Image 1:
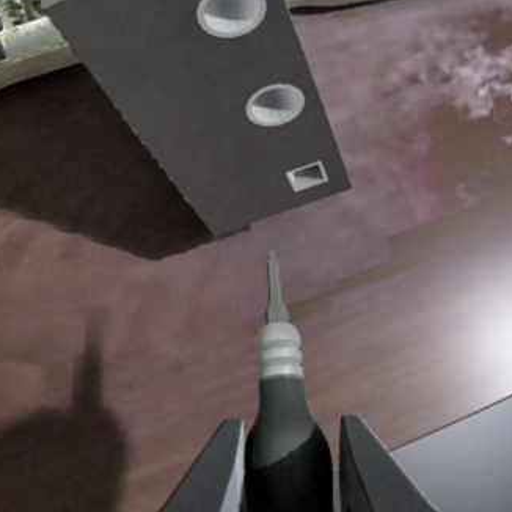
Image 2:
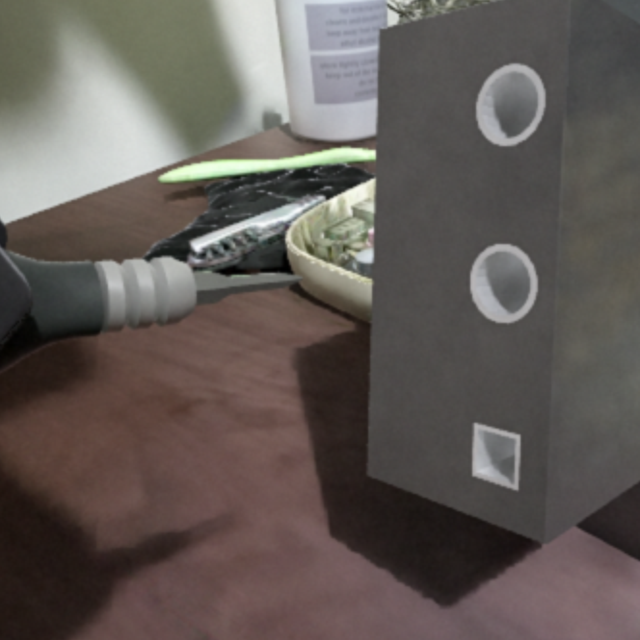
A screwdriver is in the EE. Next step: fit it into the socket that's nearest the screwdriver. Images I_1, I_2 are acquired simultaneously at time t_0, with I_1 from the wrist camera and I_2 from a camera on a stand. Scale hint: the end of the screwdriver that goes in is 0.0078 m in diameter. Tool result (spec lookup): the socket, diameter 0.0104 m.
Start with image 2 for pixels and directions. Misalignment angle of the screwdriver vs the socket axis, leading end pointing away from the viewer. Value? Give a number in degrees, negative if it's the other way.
-10.1
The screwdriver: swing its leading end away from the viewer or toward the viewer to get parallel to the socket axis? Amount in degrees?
10.1 degrees away
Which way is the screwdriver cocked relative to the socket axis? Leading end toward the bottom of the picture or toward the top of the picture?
Up
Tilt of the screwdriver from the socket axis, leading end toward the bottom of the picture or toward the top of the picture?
Up
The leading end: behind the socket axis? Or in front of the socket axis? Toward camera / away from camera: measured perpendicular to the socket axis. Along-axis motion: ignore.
Behind
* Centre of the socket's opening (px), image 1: (275, 105)
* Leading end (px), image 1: (271, 250)
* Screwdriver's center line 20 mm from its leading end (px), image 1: (279, 355)
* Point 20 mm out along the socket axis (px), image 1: (296, 177)
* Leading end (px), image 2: (301, 278)
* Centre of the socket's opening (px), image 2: (502, 283)
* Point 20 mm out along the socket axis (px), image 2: (422, 289)
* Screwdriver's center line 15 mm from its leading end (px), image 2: (186, 289)
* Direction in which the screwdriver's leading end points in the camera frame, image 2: [0.78, -0.07, 0.62]
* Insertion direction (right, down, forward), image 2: [0.66, -0.03, 0.75]
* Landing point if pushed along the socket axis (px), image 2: (463, 270)
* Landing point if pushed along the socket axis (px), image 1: (238, 113)
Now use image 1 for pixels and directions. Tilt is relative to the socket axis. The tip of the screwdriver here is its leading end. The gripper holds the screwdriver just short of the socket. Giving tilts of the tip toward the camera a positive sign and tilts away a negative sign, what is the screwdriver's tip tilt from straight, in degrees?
+4.7°
